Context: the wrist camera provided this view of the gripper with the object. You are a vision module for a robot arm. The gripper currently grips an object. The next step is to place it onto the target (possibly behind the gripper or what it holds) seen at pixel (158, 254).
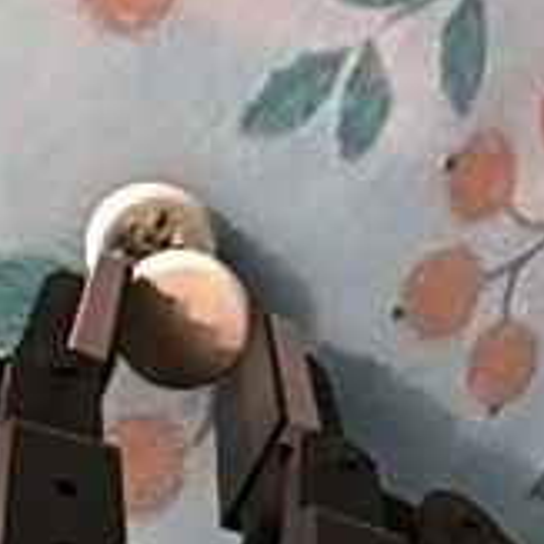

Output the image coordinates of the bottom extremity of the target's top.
[158, 316]
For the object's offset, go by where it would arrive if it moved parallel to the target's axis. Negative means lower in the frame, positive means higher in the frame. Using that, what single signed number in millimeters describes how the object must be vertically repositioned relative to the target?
+10.2 mm
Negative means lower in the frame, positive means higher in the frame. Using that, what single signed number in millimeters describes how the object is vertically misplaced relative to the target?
-10.2 mm
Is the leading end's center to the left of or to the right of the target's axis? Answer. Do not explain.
Right
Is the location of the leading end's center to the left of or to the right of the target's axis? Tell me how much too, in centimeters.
Right, 0.29 cm
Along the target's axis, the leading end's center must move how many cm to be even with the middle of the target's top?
0.40 cm
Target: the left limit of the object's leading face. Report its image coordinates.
[113, 313]
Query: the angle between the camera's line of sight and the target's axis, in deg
18 deg
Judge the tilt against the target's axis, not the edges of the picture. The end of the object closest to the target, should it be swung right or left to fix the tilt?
It should be swung left.
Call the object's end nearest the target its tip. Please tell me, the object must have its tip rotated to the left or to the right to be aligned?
To the left.
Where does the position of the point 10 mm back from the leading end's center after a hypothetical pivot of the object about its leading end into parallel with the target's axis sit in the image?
[193, 328]
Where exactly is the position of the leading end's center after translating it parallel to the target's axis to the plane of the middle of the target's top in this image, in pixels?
[173, 306]
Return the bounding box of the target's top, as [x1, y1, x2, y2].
[94, 191, 219, 316]
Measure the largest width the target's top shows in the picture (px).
129 px
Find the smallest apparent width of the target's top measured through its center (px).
121 px
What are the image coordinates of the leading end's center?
[179, 312]
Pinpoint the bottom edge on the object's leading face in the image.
[179, 373]
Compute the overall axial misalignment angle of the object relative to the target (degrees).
11 deg
